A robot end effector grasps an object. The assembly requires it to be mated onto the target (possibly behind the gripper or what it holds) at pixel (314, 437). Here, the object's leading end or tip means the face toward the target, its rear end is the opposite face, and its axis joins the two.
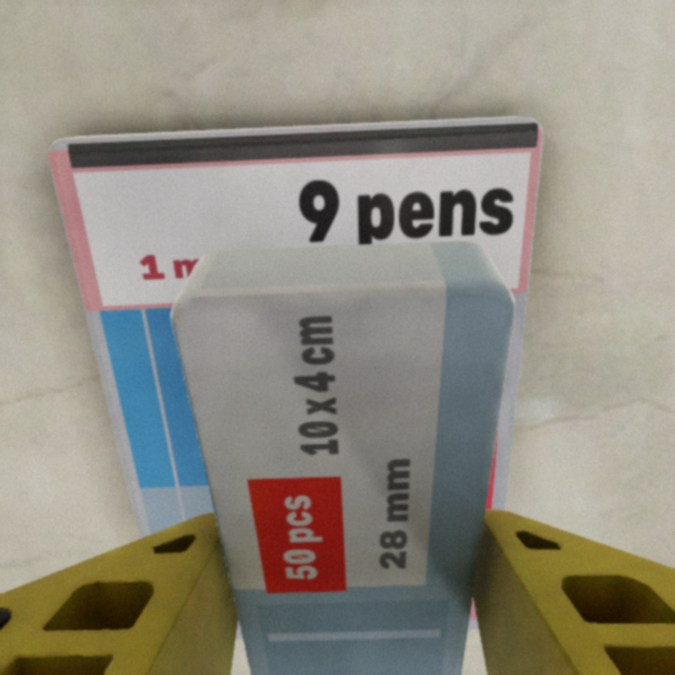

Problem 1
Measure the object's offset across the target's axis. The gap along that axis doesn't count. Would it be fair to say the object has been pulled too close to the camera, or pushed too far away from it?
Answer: pulled
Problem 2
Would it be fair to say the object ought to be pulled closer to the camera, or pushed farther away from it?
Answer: pushed
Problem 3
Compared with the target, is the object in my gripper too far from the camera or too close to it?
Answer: It's too close to the camera.
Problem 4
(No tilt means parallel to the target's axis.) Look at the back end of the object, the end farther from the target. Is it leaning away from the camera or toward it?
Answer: Away
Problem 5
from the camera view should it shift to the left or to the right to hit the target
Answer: to the left
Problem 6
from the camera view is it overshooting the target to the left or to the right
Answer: to the right
